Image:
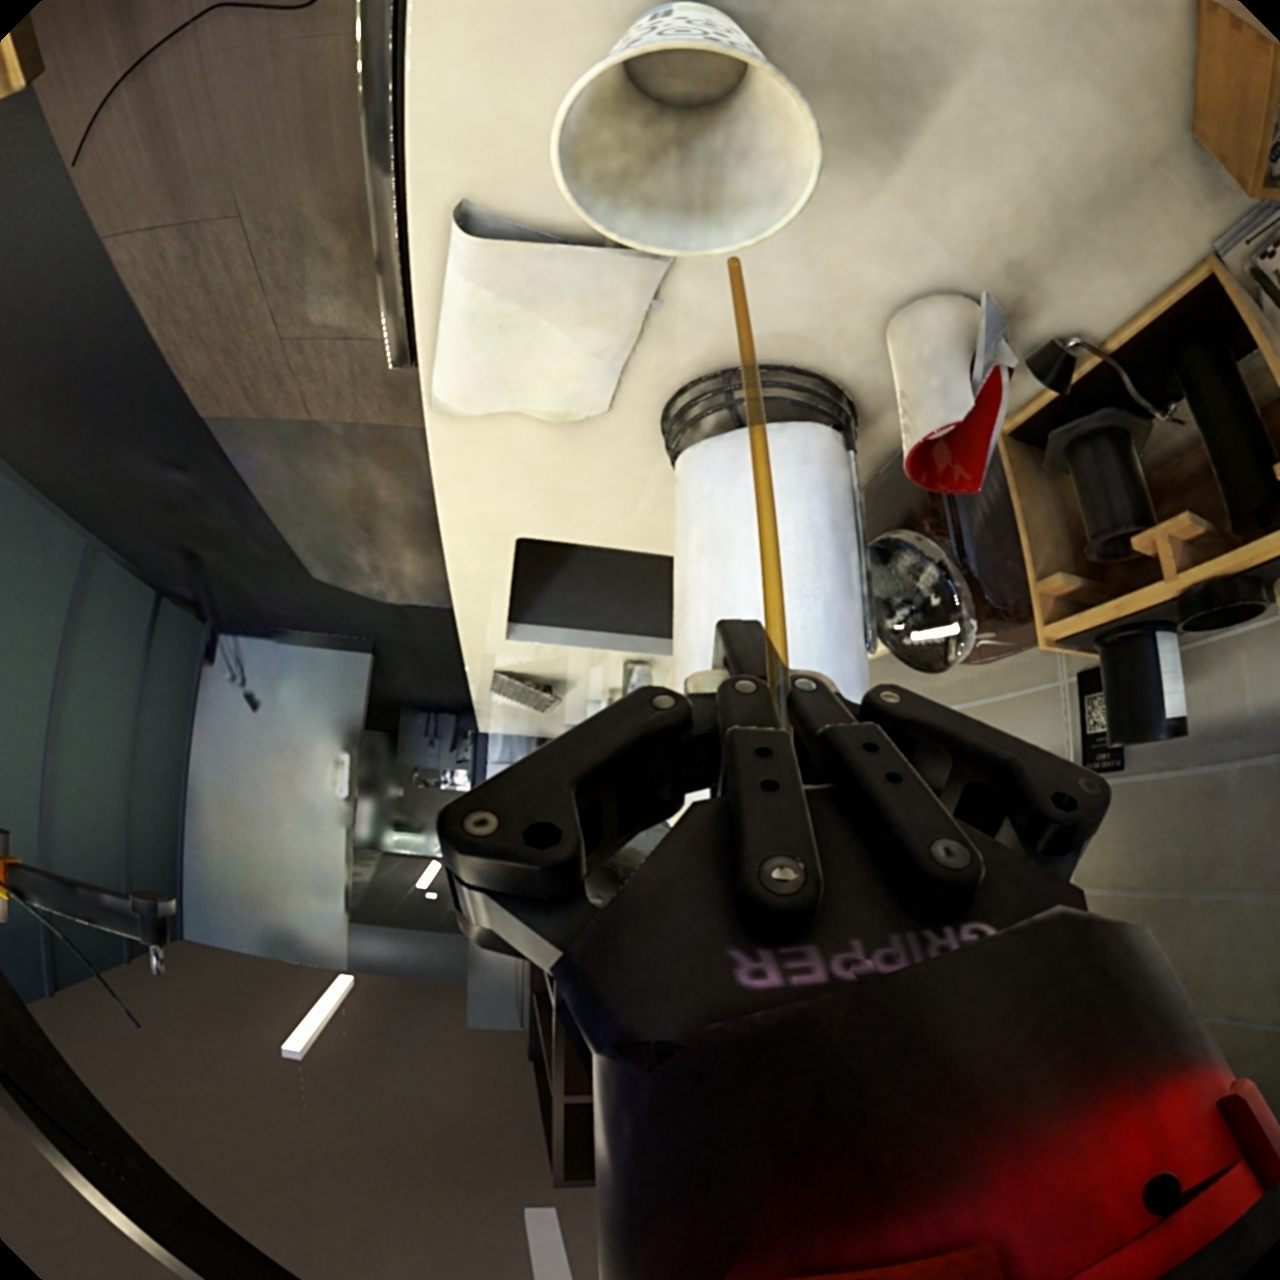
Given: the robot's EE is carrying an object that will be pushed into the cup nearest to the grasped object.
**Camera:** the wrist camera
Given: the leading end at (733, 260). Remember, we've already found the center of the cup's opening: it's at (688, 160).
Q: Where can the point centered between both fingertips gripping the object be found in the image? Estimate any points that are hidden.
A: (732, 651)

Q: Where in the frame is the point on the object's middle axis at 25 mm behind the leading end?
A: (740, 303)

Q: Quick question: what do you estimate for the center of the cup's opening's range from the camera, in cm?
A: 21.6 cm

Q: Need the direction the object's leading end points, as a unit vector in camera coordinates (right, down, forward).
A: [0.01, -0.94, 0.34]

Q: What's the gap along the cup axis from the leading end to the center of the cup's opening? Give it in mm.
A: 16 mm

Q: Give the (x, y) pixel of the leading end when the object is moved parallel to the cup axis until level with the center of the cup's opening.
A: (731, 233)

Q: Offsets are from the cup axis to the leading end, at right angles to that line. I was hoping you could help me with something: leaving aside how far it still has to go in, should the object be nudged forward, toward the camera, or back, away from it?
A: forward

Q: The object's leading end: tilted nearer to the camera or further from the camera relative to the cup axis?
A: Further

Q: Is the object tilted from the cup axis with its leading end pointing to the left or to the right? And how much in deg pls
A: 2° left

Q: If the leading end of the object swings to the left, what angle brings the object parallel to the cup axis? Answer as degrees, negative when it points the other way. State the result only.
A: -2
